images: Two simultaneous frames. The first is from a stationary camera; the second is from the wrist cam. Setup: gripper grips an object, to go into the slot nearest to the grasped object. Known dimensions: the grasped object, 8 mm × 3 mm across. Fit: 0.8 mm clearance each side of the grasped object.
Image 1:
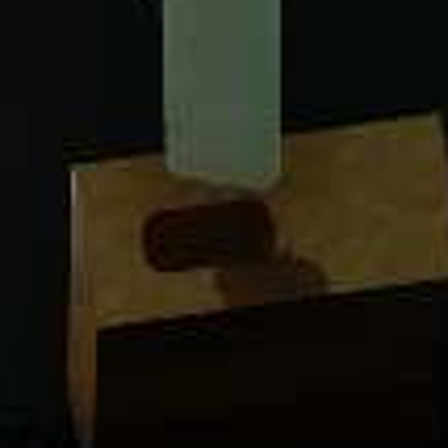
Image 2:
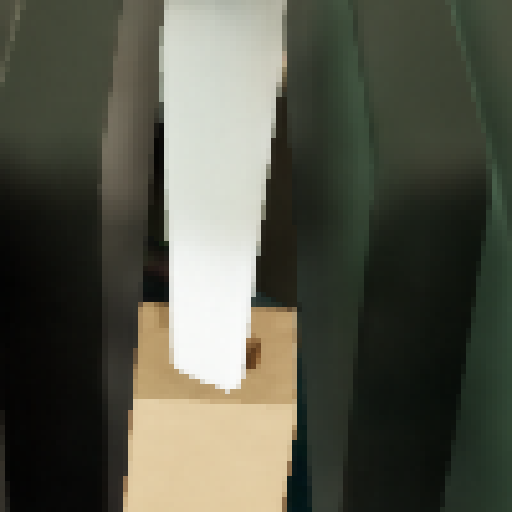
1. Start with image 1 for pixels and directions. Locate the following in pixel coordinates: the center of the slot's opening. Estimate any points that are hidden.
(208, 235)
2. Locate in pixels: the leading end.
(222, 165)
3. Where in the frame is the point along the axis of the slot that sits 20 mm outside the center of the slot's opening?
(215, 160)
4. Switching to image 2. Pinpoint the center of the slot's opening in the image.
(220, 349)
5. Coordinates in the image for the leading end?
(207, 366)
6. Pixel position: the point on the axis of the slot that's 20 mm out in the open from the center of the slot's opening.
(227, 249)
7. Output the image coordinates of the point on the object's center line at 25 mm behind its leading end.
(210, 299)
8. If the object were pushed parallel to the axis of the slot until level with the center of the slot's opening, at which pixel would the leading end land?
(206, 381)
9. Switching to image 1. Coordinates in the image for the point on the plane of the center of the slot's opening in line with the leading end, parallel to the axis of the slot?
(221, 177)
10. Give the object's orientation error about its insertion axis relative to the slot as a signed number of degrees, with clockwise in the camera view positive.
20°
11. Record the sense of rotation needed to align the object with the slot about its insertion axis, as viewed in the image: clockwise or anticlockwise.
anticlockwise
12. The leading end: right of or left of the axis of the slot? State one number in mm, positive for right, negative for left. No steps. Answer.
1
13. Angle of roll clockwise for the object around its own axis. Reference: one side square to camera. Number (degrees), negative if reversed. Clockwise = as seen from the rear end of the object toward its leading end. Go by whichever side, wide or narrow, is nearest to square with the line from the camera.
12
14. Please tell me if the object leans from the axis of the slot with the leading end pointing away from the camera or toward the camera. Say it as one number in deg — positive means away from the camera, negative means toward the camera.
-15
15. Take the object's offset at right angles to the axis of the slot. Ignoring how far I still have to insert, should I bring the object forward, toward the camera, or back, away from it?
I should bring it forward.
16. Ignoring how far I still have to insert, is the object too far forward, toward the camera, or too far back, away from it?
It's too far back.
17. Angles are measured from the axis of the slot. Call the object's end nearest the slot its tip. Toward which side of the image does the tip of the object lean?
Right
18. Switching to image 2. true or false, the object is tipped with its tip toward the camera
false
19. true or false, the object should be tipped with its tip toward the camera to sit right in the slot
true
